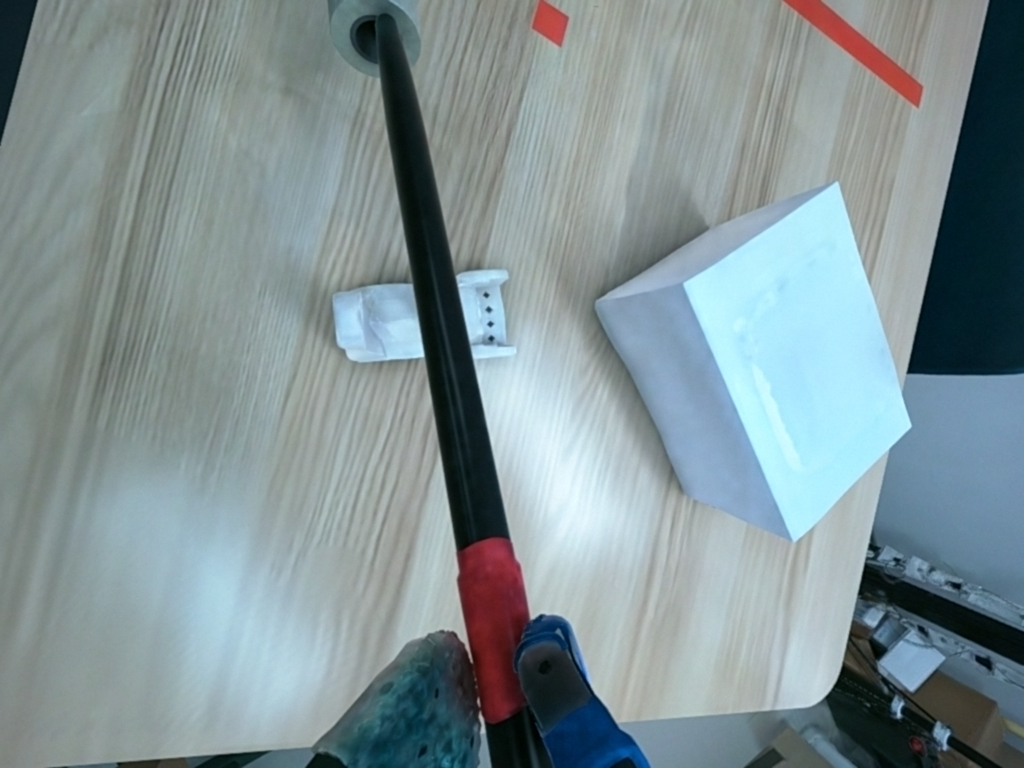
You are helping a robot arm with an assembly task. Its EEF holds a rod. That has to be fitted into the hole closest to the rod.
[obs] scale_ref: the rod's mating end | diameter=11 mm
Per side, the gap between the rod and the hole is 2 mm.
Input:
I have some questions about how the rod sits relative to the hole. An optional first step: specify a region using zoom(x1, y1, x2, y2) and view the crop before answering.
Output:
zoom(310, 0, 450, 140)
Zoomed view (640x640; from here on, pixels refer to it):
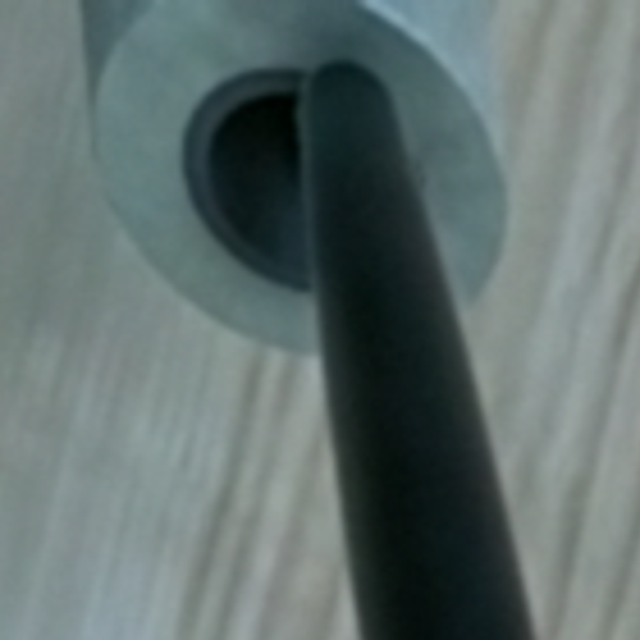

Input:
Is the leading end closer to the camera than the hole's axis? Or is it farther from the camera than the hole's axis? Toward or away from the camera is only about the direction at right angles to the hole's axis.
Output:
closer

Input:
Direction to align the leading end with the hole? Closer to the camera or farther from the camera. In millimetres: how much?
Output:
8.0 mm farther

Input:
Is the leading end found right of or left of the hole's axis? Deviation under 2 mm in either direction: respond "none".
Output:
right

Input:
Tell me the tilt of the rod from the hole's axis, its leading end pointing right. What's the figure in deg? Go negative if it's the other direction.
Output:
-3

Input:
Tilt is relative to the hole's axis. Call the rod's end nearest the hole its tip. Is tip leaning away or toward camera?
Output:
away
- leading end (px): (346, 99)
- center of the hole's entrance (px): (306, 188)
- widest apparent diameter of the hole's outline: 211 px
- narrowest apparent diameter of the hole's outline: 166 px
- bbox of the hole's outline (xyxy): [205, 92, 403, 275]
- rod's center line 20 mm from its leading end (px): (379, 275)
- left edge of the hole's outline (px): (206, 176)

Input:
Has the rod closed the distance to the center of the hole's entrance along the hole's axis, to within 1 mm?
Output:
yes
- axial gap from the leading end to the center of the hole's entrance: 0.5 mm
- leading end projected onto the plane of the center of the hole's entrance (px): (346, 92)
